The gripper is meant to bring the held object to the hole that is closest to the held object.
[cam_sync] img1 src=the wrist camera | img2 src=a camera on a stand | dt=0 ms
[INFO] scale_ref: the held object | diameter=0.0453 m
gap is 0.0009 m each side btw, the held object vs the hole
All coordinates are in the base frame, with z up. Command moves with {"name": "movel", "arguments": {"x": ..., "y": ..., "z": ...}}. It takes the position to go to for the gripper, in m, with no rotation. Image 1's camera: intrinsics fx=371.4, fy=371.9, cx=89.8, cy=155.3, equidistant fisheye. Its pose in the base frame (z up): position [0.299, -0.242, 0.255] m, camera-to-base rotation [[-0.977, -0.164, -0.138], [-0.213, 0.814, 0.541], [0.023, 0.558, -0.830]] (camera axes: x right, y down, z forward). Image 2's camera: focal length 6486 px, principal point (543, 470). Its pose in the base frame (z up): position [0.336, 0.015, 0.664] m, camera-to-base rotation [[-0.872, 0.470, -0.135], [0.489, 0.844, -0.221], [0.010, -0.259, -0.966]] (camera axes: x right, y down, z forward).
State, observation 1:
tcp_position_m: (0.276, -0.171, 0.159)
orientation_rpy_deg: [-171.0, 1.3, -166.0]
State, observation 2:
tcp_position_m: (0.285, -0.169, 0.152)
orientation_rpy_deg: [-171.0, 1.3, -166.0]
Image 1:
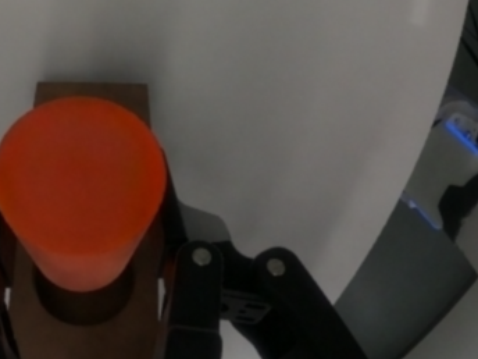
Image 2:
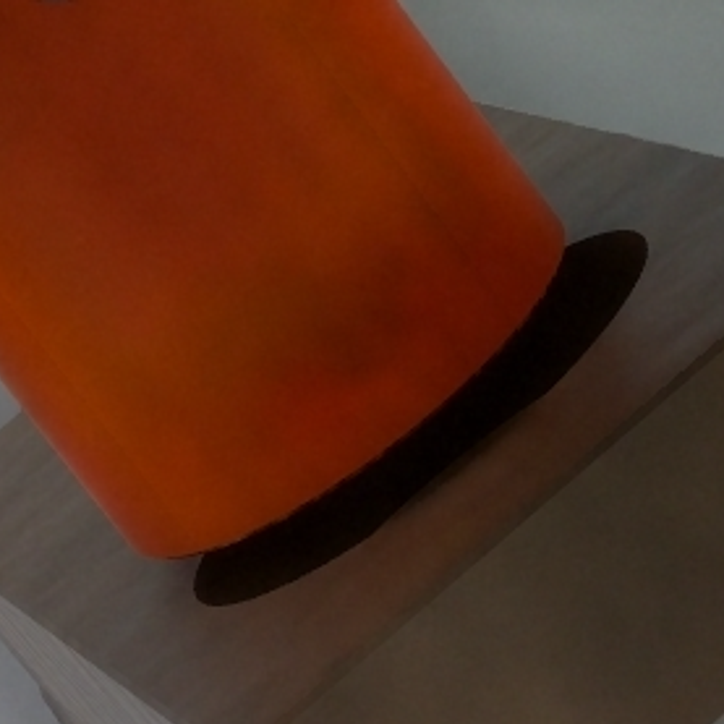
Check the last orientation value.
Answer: [-171.0, 1.3, -166.0]

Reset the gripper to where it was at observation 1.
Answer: {"name": "movel", "arguments": {"x": 0.276, "y": -0.171, "z": 0.159}}

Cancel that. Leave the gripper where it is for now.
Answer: {"name": "movel", "arguments": {"x": 0.285, "y": -0.169, "z": 0.152}}
